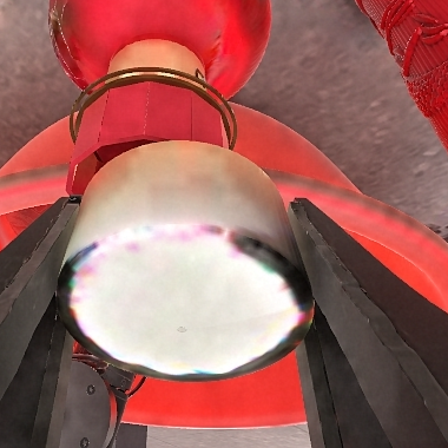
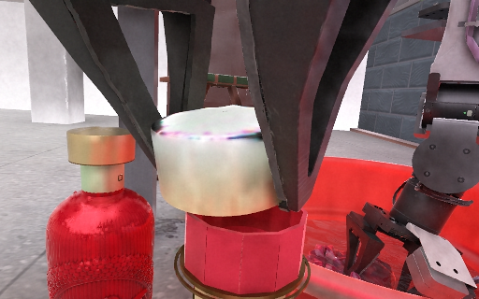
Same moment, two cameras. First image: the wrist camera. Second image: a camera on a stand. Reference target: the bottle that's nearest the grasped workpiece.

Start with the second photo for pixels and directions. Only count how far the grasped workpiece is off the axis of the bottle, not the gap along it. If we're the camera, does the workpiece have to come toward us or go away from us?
toward us
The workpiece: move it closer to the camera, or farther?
Closer
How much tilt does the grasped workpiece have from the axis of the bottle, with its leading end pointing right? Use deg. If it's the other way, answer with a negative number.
+5
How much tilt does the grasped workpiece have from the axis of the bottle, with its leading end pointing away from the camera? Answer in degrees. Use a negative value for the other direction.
+8
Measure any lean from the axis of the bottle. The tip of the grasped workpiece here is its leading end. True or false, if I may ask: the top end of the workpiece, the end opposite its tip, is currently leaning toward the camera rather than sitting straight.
True
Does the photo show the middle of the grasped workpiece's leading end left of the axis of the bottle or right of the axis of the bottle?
Left
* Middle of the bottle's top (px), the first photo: (148, 193)
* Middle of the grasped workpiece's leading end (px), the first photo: (181, 219)
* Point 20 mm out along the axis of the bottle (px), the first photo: (141, 276)
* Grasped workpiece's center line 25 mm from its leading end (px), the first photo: (181, 330)
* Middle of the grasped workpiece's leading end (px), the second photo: (228, 182)
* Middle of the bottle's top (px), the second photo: (246, 206)
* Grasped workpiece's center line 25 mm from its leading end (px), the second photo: (225, 110)
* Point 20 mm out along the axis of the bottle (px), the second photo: (250, 147)
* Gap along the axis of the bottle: 6.4 mm
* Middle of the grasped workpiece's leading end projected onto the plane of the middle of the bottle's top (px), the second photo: (227, 200)
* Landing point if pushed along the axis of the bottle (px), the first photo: (181, 195)
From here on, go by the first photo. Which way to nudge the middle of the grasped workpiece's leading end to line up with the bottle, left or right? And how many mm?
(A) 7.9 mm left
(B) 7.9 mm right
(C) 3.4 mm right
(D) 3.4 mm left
A
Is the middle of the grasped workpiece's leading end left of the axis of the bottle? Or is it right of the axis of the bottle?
Right
